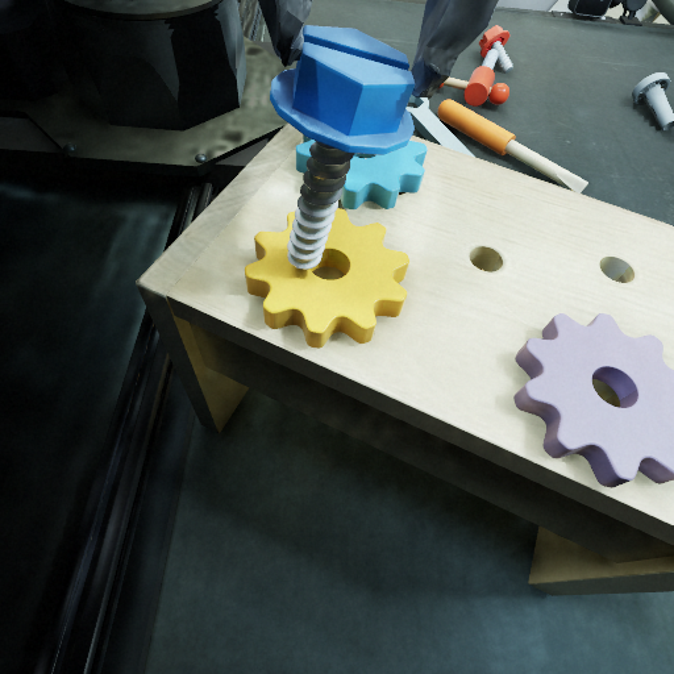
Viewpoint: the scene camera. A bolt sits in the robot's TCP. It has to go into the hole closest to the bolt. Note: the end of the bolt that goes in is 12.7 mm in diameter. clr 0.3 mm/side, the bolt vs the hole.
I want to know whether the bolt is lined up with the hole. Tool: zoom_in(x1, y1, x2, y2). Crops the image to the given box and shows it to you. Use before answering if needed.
zoom_in(200, 120, 410, 330)
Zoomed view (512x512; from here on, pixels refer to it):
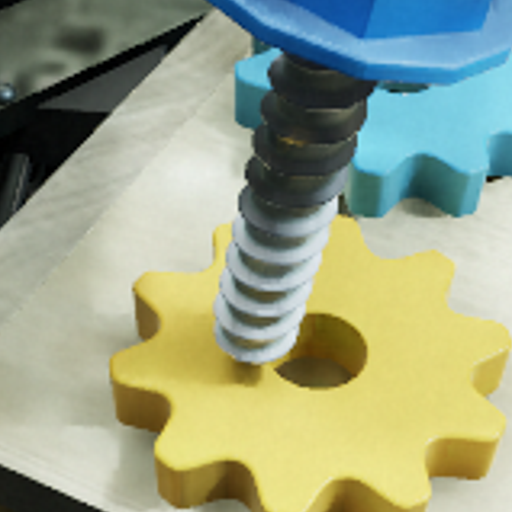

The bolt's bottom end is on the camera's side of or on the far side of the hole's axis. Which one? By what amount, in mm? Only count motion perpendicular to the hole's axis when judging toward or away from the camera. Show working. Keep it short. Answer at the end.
Leading end at [251, 337], hole at [316, 349]
Gap along the axis ≈ 4.1 mm
Pushed straight in, it lands at [250, 358]
Its miss has a component of 13.1 px towards the camera
Scale that way ≈ 5.71 px/mm
Offset = 13.1 / 5.71 = 2.3 mm
Answer: camera's side, 2.3 mm

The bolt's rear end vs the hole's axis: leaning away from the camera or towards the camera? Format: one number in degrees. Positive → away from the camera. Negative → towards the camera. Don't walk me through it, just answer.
5

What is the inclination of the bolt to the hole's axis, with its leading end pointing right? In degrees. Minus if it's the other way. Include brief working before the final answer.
Leading end at [251, 337]
30 mm back along its center line: [306, 136]
If it were straight, that would be at [255, 143]
The difference has a component of 50.4 px right
At about 9.48 px/mm, that's 50.4 / 9.48 = 5.3 mm
Its rear end leans asin(5.3 / 30) = 10° that way, so its leading end points left
Answer: -10

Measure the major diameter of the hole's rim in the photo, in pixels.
101 px

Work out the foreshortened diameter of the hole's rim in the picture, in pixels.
76 px

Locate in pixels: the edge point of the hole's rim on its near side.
[315, 389]

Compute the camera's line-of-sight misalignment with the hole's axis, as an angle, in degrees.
42°
